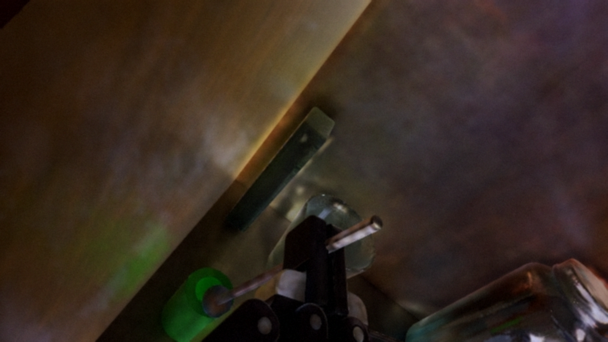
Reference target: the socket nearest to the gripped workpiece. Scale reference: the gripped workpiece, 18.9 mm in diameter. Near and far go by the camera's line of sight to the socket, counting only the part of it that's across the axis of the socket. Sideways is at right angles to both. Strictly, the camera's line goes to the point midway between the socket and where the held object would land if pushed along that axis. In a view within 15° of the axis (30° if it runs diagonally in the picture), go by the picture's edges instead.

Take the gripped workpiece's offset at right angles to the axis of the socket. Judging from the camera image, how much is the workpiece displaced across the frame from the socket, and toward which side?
6.8 mm toward the right
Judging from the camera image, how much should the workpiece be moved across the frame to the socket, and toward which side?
6.8 mm toward the left
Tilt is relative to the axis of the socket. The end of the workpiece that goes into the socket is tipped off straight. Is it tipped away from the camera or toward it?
away
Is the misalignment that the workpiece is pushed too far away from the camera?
No
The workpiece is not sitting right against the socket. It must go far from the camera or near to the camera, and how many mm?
Far from the camera, by 4.6 mm.
